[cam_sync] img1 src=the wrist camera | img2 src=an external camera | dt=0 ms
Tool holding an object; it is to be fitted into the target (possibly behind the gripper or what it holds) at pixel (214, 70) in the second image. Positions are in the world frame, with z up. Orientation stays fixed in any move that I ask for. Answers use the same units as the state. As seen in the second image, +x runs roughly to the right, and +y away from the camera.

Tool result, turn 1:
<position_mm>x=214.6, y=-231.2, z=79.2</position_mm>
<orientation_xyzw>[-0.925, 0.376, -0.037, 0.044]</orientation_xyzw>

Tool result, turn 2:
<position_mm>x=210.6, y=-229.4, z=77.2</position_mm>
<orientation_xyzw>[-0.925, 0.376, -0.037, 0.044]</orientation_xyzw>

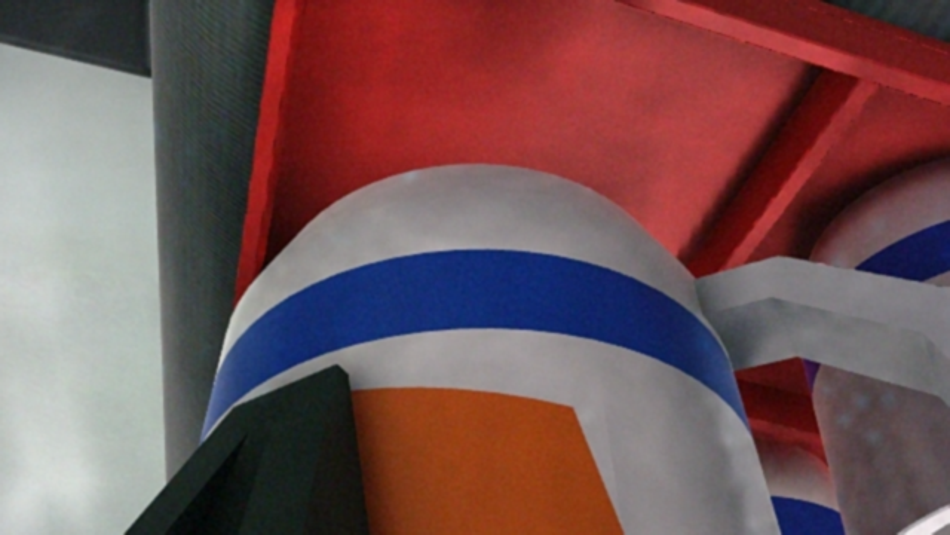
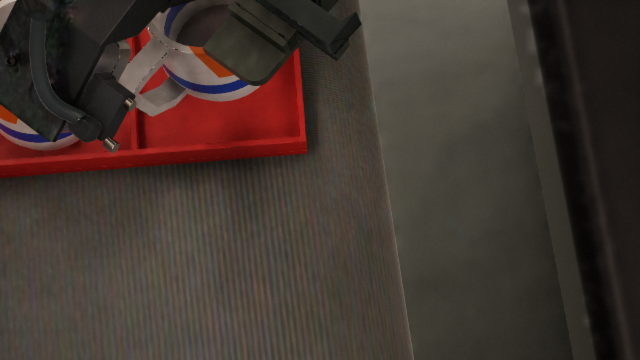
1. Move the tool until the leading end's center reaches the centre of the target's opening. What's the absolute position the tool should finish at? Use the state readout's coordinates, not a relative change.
x=204.2, y=-220.1, z=43.6

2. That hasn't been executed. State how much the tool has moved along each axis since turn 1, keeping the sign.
x=-4.0, y=1.8, z=-2.0

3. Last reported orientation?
[-0.925, 0.376, -0.037, 0.044]

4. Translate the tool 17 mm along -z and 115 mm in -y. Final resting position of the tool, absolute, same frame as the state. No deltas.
x=210.6, y=-344.4, z=60.2
